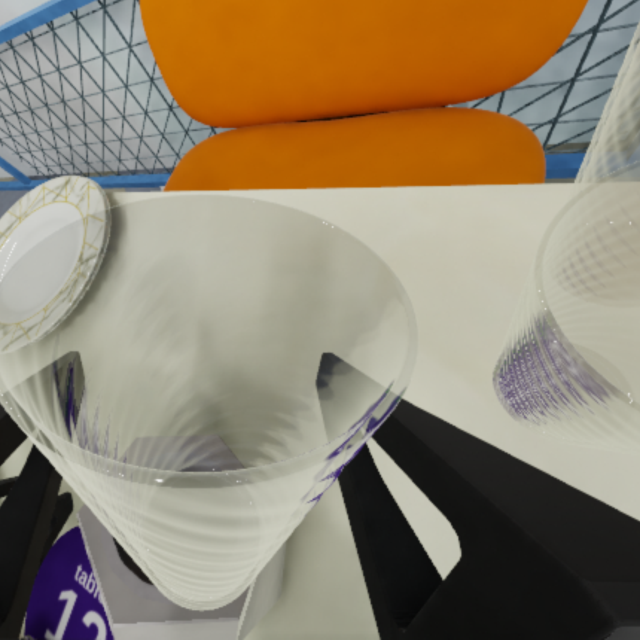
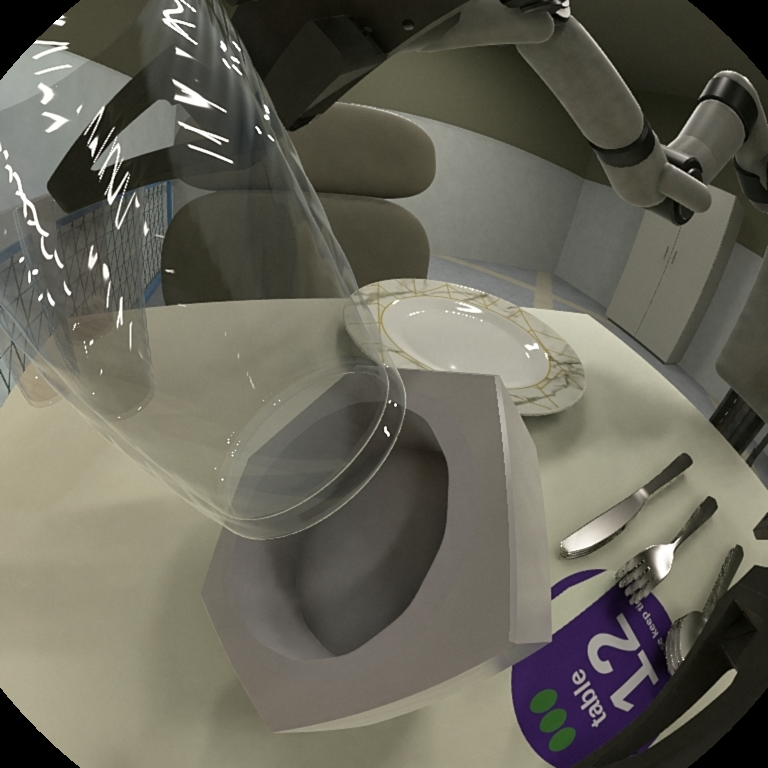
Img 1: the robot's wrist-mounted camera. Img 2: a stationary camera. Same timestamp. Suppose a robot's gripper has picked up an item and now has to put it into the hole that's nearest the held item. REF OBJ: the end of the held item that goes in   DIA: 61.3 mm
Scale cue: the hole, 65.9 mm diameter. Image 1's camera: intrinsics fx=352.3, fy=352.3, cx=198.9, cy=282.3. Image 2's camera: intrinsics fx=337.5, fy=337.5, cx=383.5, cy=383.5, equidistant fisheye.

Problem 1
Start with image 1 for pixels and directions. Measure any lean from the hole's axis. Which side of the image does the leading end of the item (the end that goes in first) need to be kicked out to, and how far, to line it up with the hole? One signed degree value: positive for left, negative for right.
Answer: 2°
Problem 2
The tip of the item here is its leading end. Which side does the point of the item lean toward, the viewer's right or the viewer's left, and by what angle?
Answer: The viewer's right, 2°
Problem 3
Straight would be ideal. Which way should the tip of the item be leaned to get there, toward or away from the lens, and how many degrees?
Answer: Toward the lens, 9°
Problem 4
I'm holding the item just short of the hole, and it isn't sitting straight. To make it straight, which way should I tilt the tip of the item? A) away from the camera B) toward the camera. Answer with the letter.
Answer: B
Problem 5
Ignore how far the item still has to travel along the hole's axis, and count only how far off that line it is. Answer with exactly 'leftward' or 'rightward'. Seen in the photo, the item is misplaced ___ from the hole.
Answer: rightward
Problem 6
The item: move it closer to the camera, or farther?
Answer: Farther
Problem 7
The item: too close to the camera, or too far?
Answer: Too close
